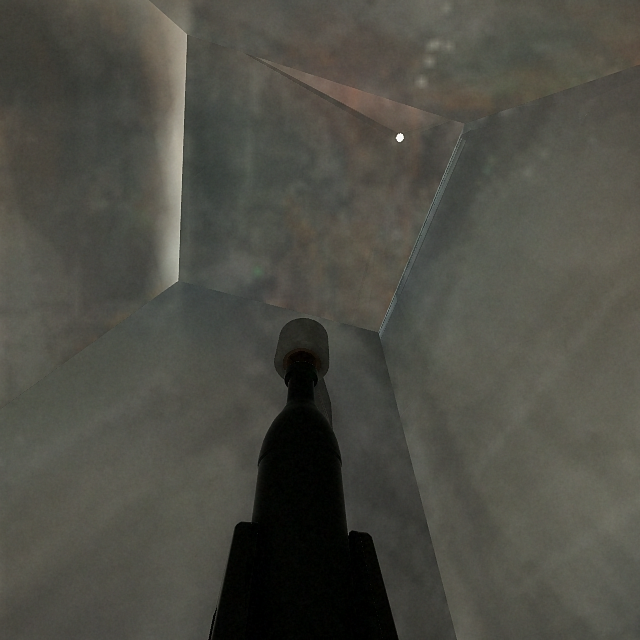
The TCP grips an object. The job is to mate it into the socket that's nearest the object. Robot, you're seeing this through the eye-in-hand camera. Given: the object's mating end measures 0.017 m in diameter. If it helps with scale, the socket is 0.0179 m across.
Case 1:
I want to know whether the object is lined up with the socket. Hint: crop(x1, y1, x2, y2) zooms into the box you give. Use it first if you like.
crop(210, 280, 430, 500)
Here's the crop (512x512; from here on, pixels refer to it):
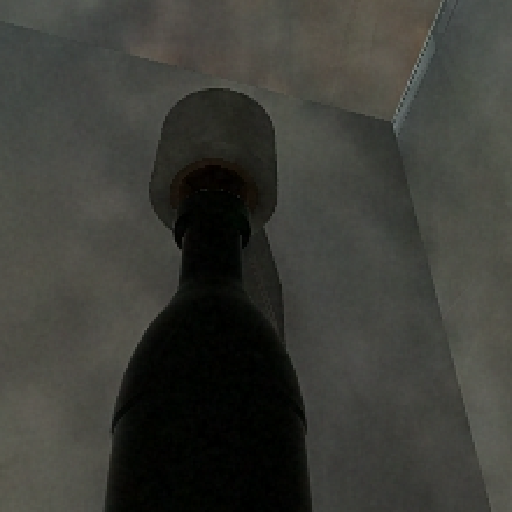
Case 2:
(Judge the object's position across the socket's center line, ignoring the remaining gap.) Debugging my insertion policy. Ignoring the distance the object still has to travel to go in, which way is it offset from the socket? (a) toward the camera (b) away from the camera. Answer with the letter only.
a
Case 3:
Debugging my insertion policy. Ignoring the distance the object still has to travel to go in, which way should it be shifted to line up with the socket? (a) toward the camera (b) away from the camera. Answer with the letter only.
b
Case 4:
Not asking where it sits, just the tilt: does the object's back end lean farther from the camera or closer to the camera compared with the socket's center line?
farther
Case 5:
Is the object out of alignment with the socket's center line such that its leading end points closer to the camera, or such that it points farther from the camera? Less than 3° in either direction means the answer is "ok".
closer
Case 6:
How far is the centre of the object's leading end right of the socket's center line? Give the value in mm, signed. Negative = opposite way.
0
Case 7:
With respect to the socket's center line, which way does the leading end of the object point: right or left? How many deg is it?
3° left
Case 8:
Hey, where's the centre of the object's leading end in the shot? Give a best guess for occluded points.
(212, 214)
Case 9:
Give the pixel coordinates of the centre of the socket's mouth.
(213, 195)
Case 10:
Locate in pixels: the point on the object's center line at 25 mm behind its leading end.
(211, 307)
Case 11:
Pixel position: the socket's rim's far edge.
(211, 224)
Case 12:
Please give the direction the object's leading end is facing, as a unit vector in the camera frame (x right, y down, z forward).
[-0.04, -0.57, 0.82]
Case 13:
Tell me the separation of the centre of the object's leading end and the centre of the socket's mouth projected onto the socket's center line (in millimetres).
16
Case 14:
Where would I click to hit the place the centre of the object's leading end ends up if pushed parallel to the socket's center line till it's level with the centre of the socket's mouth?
(215, 174)
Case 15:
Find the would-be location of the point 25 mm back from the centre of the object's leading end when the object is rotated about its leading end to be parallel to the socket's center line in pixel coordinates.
(206, 296)
